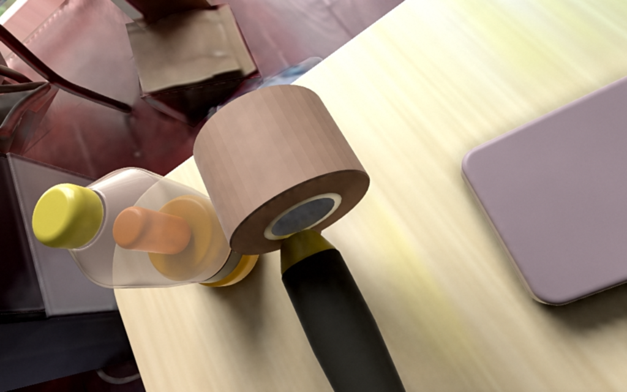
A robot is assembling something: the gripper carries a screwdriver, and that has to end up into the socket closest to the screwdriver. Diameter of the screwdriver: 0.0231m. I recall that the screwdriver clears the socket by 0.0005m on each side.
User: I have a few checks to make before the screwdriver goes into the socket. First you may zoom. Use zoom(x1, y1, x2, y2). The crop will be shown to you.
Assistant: zoom(160, 112, 440, 392)
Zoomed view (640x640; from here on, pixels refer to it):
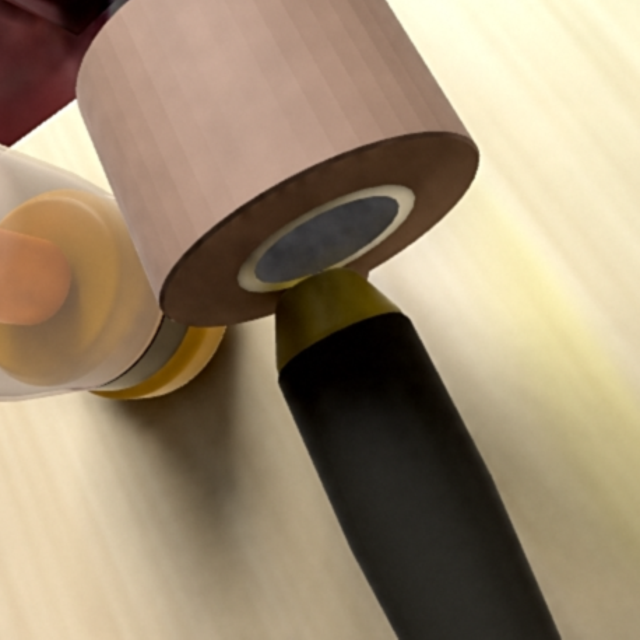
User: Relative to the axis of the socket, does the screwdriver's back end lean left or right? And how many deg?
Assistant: 1° left
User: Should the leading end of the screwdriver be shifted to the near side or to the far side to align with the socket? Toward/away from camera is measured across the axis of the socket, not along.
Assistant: Near side
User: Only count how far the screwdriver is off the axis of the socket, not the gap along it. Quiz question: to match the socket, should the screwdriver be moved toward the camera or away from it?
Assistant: Toward it
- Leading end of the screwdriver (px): [311, 281]
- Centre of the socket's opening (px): [328, 241]
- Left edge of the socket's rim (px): [256, 278]
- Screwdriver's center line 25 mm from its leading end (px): [379, 423]
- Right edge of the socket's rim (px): [399, 205]
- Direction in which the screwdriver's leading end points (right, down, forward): [-0.43, -0.82, 0.36]
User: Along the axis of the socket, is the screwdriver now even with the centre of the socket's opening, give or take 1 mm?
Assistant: Yes
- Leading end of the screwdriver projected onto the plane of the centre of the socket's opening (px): [309, 278]
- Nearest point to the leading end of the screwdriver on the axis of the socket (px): [330, 244]
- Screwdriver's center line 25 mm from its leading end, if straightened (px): [380, 422]
